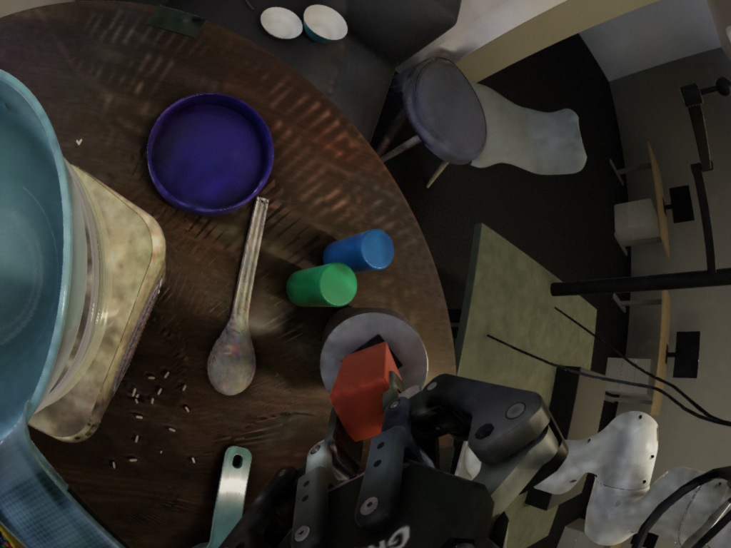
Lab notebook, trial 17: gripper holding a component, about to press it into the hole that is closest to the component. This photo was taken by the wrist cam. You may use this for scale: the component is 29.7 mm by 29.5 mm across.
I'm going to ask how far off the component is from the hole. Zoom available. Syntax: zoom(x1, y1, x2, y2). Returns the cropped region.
zoom(320, 280, 460, 420)
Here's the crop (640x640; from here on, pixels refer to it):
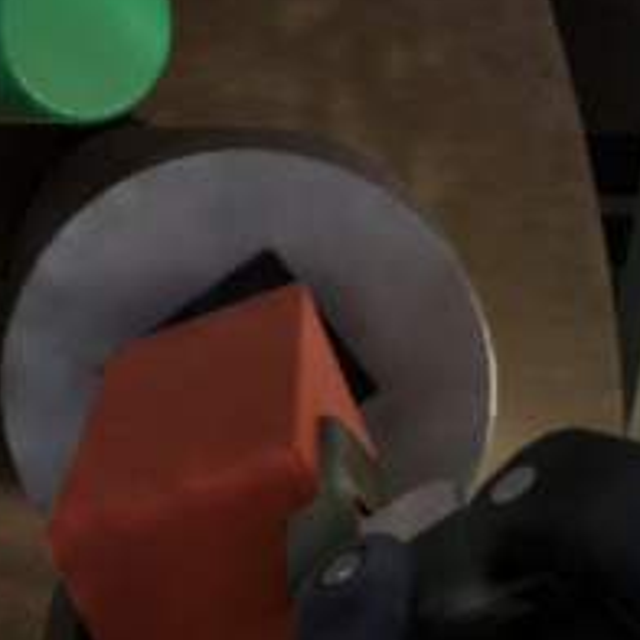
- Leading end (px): [243, 403]
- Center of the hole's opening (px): [246, 396]
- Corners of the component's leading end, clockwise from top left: [108, 346], [303, 276], [378, 457], [187, 521]
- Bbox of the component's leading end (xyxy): [108, 276, 378, 521]
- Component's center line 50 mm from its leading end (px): [221, 566]
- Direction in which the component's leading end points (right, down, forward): [0.07, -0.11, 0.99]
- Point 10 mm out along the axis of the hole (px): [242, 414]
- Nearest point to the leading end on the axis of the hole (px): [244, 403]
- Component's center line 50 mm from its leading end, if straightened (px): [219, 514]
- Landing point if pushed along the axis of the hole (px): [245, 396]
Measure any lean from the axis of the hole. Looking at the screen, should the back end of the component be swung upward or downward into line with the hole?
upward
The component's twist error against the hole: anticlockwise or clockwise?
The twist error is clockwise.
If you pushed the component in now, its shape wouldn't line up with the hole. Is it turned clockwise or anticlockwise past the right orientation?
It's turned clockwise past it.
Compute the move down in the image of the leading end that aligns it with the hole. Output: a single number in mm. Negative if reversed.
0.1
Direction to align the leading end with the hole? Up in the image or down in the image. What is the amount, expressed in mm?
Down, 0.1 mm
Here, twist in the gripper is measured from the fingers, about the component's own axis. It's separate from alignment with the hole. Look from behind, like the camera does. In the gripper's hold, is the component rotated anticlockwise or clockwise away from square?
It's rotated clockwise by 14.3 degrees.
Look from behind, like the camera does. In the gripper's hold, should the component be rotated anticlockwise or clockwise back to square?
It should be rotated anticlockwise by 14.3 degrees.
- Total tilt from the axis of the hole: 7.5°
